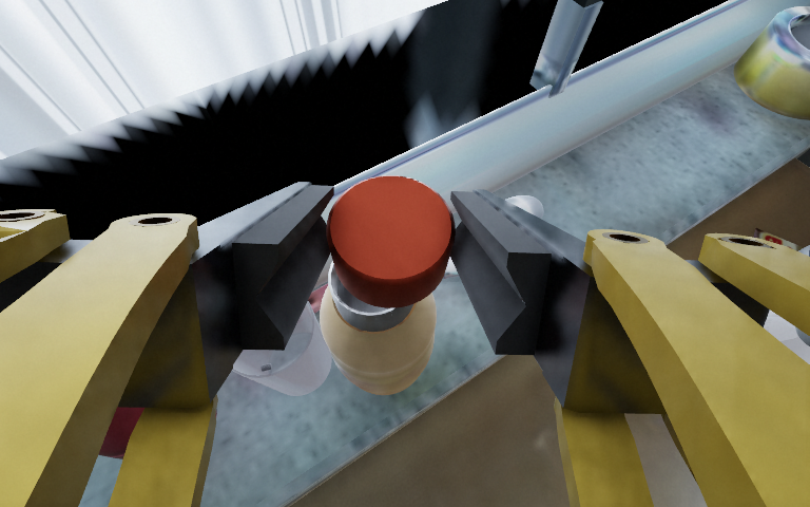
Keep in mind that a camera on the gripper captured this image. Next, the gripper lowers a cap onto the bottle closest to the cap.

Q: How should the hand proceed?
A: Move the cap 7.7 mm to the left and 3.2 mm further from the camera. Then guide it straight on.
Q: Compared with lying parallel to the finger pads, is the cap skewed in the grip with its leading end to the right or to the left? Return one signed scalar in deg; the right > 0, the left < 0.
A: 1
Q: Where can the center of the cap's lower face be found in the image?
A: (391, 254)
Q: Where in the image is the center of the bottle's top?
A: (372, 275)
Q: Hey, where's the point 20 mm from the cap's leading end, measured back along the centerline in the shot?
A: (391, 223)
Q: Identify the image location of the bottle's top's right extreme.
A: (416, 271)
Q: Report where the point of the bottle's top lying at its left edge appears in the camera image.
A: (327, 279)
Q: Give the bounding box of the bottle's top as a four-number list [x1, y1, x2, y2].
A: [327, 237, 416, 317]
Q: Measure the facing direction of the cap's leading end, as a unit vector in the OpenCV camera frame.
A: [-0.03, 0.46, 0.88]
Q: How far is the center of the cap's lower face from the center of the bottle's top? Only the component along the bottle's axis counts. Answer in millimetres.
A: 22.4 mm
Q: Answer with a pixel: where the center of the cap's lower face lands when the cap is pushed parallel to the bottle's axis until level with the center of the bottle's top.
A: (392, 280)
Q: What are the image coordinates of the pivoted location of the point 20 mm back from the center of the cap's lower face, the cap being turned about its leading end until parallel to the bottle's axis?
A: (389, 223)
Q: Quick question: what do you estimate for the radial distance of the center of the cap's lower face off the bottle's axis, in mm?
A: 8.3 mm
